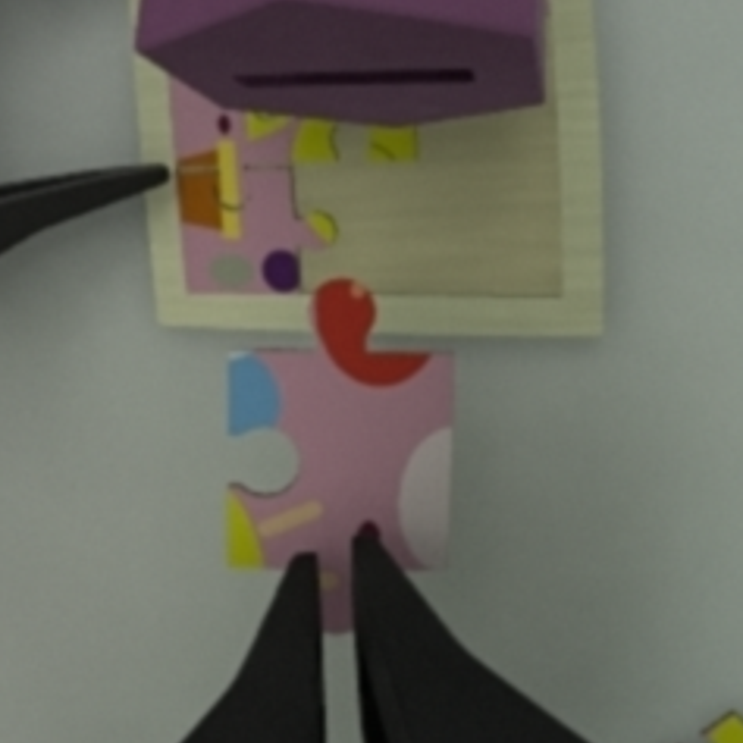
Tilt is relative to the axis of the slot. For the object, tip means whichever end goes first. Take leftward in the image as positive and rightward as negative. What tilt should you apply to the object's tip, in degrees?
-4°
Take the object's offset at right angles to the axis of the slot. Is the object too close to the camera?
Yes.
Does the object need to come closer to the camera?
No.
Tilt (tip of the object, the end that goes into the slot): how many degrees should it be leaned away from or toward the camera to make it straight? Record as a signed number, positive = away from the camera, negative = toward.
3°
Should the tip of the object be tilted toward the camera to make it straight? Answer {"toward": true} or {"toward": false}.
{"toward": false}
